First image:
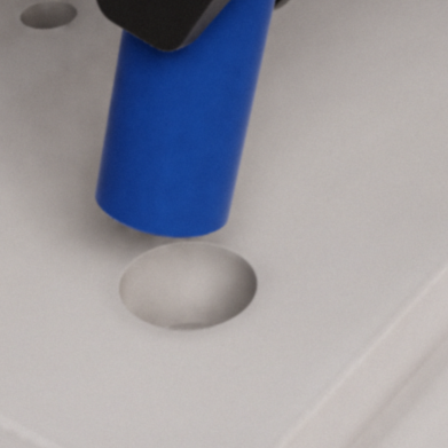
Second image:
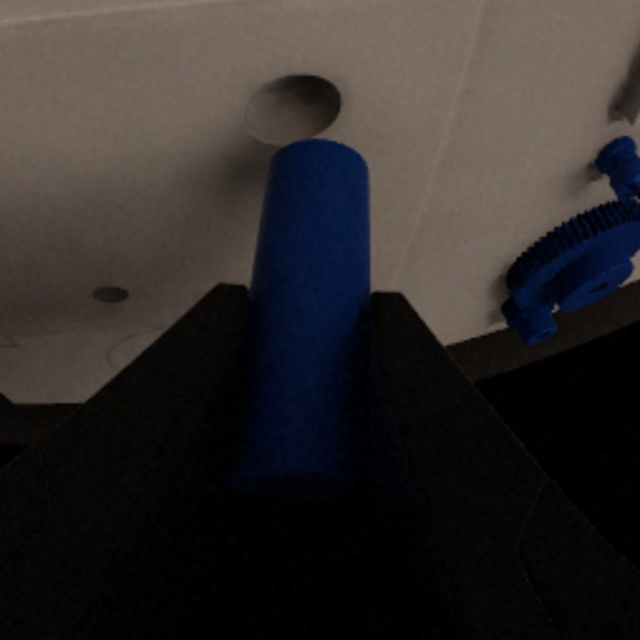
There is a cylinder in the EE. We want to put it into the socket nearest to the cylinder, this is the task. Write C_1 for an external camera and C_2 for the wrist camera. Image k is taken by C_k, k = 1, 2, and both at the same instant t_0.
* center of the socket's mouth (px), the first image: (187, 283)
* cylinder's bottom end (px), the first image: (161, 207)
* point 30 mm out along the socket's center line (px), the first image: (174, 77)
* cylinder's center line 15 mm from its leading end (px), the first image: (183, 92)
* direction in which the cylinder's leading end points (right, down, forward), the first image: [-0.12, 0.89, 0.45]
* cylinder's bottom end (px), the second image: (318, 172)
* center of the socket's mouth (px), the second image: (292, 112)
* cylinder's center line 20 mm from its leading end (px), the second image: (311, 278)
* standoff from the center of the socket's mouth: 12.1 mm
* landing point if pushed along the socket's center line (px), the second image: (302, 118)
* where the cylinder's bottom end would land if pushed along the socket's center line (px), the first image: (167, 285)

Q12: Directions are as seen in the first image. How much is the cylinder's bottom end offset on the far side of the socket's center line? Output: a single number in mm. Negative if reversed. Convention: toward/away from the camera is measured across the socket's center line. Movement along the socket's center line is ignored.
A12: -0.2

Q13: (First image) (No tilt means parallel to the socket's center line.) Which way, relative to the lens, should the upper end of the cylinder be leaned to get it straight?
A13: Toward the lens

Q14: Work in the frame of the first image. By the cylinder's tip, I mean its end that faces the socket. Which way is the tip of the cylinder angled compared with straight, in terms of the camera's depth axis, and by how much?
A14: Toward the camera, 10°

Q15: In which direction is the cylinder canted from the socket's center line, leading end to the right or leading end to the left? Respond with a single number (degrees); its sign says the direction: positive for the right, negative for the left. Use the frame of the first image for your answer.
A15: -13

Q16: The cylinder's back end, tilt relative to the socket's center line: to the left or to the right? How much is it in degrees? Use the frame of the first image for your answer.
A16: 13° right

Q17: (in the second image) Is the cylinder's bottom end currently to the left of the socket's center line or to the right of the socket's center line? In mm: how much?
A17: 1.3 mm right

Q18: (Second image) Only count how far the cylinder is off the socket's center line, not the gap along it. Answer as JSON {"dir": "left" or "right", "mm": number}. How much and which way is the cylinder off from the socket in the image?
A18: {"dir": "right", "mm": 1.3}

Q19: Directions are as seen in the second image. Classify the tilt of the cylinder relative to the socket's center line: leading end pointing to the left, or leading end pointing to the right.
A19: right

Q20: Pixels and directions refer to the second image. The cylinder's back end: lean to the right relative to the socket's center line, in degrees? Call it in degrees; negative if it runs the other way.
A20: -15

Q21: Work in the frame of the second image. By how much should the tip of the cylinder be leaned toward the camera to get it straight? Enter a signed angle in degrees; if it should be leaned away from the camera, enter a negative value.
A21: 8°

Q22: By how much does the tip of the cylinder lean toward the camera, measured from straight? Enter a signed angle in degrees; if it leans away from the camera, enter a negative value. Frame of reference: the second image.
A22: -8°
